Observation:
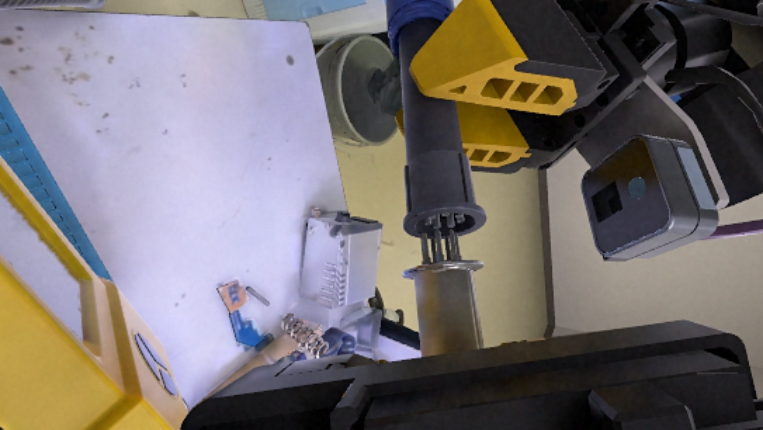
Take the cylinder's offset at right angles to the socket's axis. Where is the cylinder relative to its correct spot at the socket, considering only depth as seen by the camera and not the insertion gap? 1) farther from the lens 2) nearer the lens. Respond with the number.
1

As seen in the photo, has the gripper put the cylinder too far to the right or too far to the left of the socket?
It has put it too far to the left.

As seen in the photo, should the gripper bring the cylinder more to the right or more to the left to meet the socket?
It should bring it more to the right.

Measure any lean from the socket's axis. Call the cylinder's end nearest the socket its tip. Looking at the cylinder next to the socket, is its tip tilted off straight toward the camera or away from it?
Its tip is tilted off toward the camera.

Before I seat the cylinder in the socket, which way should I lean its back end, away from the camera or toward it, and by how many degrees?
Toward the camera, by 6 degrees.

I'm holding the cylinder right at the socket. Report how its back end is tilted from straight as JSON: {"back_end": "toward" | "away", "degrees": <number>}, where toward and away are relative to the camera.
{"back_end": "away", "degrees": 6}
